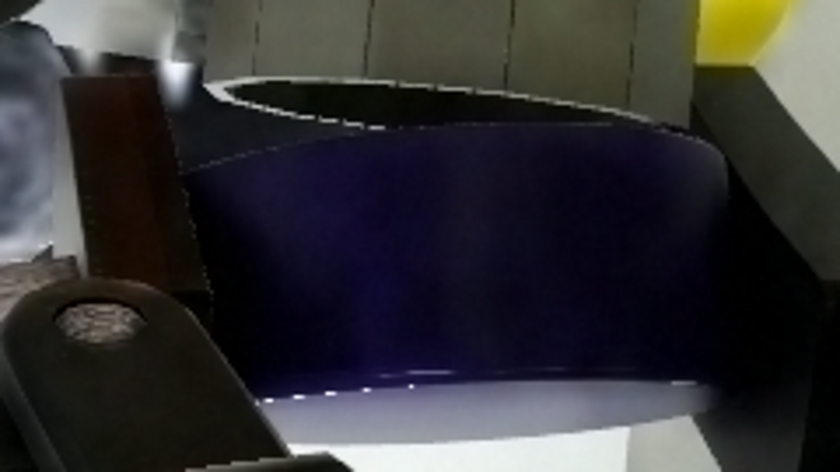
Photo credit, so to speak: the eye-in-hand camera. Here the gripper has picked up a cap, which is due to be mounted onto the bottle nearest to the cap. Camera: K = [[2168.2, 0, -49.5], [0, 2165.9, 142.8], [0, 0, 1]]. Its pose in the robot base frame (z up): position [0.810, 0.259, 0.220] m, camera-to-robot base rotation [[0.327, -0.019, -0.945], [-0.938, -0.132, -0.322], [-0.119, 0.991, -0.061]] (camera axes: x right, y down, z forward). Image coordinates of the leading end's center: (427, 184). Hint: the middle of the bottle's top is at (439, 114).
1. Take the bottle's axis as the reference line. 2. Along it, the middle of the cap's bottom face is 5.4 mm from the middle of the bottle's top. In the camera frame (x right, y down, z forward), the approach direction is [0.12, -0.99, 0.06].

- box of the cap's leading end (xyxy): [148, 114, 724, 238]
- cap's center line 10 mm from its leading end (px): (437, 320)
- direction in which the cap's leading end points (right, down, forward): [-0.02, -0.97, 0.24]
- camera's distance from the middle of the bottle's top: 16.4 cm
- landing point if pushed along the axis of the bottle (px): (435, 110)

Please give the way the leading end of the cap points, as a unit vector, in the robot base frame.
[-0.21, 0.07, -0.98]

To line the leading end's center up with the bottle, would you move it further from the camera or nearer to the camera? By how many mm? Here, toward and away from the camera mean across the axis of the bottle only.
Unclear from this view: somewhere between 4.0 mm nearer and 7.0 mm further. I'd look again from closer, or from another side.

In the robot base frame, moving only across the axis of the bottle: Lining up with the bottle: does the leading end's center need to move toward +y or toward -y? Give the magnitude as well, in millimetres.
1.8 mm -y

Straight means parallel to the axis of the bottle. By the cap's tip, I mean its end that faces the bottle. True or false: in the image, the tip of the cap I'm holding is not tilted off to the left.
False

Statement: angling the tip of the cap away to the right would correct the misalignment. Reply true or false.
true

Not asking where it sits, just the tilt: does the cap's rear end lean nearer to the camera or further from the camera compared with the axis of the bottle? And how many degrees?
8° nearer

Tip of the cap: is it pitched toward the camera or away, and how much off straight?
Away, 8°

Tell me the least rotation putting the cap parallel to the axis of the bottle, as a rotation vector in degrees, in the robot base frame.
[-4, -12, 0]
